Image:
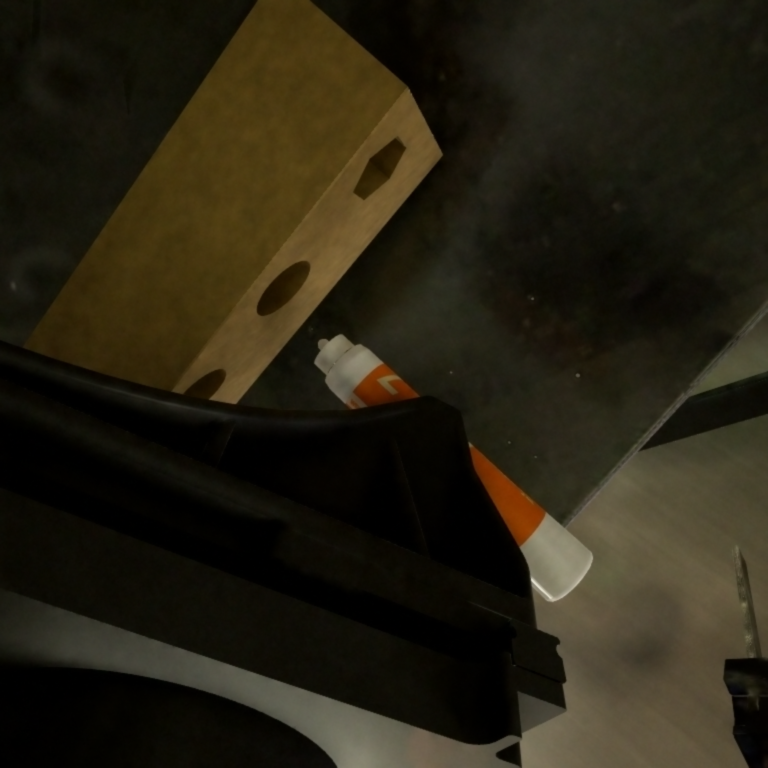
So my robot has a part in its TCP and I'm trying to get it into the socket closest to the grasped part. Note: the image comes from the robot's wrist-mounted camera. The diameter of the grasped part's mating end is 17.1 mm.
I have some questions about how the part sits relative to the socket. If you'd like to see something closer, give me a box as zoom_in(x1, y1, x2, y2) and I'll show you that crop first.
zoom_in(210, 210, 450, 450)
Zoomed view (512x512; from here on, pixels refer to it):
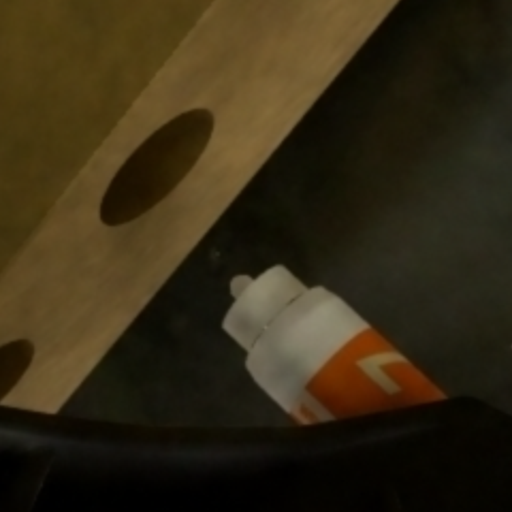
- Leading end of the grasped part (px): (233, 279)
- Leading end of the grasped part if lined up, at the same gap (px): (252, 259)
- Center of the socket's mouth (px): (158, 168)
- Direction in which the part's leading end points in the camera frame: [-0.72, -0.68, 0.15]
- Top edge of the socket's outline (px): (212, 112)
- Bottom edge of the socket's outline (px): (103, 223)
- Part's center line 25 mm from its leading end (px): (357, 395)
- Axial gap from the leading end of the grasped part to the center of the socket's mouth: 19.7 mm
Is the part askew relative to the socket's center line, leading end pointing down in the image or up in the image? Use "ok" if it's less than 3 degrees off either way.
ok
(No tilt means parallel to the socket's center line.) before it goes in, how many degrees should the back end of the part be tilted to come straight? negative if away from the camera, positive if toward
-2°
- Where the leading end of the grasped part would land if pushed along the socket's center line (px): (139, 187)
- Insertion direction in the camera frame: [-0.72, -0.69, 0.11]
